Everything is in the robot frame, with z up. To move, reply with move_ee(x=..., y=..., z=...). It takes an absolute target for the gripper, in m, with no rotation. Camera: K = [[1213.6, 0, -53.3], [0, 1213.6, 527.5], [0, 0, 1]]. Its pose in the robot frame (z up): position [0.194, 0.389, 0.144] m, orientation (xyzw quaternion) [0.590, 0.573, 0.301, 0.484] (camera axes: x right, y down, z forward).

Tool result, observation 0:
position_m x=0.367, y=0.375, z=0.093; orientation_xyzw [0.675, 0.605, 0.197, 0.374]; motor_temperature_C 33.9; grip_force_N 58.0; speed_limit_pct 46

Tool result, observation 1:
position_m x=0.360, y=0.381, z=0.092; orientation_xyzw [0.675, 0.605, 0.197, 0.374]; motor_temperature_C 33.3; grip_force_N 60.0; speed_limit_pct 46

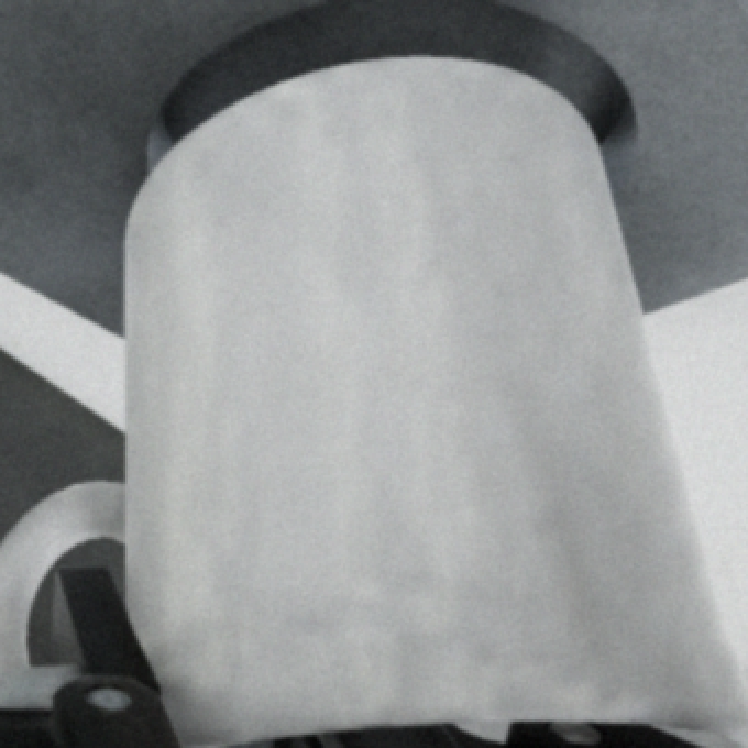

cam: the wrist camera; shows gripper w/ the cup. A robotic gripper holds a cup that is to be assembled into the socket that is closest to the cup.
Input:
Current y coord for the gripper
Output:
0.381
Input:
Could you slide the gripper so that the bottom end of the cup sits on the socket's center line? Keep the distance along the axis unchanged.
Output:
move_ee(x=0.364, y=0.385, z=0.092)
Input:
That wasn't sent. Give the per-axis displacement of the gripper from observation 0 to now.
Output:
x=-0.007, y=0.006, z=-0.001
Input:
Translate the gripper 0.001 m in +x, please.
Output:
move_ee(x=0.361, y=0.381, z=0.092)
